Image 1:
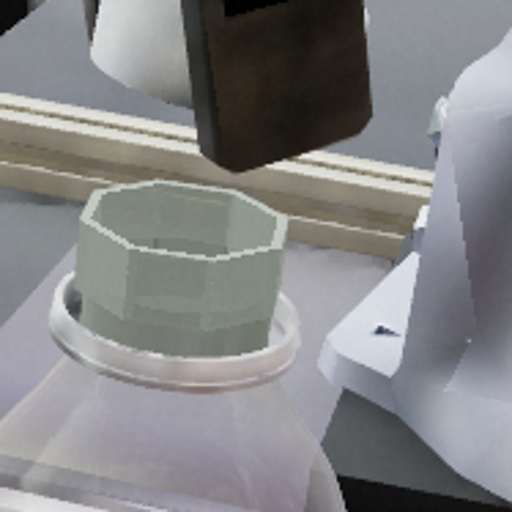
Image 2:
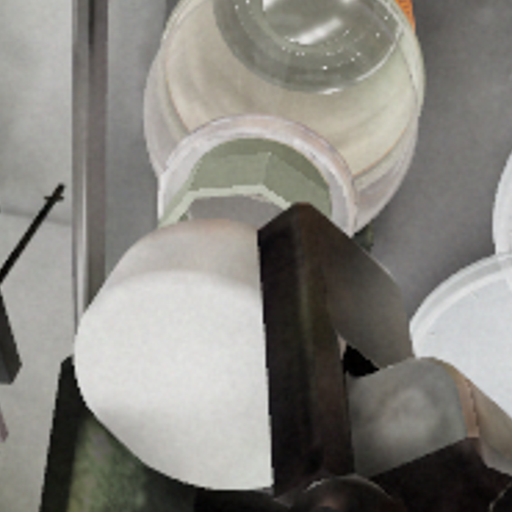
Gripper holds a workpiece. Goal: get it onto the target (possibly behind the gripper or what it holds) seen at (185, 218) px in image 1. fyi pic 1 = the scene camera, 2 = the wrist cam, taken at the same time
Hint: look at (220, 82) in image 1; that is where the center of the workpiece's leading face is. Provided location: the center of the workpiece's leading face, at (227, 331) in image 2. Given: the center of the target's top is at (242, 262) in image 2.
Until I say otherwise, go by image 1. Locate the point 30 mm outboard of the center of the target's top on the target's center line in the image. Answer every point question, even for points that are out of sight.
(208, 4)

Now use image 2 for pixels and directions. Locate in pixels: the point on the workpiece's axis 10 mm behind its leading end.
(206, 376)

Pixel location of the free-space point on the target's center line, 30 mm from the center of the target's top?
(205, 396)

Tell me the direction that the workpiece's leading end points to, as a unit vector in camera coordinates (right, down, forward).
[0.34, -0.50, 0.80]

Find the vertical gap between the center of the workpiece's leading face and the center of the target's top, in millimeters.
20.3

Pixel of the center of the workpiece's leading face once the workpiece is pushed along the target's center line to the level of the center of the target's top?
(250, 246)

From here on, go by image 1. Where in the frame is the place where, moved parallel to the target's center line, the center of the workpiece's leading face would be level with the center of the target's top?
(204, 226)

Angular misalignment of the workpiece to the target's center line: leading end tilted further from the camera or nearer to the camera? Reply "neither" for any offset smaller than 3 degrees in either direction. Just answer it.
Nearer

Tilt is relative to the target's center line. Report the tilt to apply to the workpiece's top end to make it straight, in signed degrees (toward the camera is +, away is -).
+3.9°

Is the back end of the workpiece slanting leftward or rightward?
It slants rightward.

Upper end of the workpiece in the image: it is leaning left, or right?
right

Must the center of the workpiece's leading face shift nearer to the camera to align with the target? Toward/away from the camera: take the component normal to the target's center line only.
No

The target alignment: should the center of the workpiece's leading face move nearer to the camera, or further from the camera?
Further

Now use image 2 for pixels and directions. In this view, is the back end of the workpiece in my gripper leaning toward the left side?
Yes

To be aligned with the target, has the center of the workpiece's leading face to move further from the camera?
Yes

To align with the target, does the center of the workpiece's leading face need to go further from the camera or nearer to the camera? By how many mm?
3.2 mm further
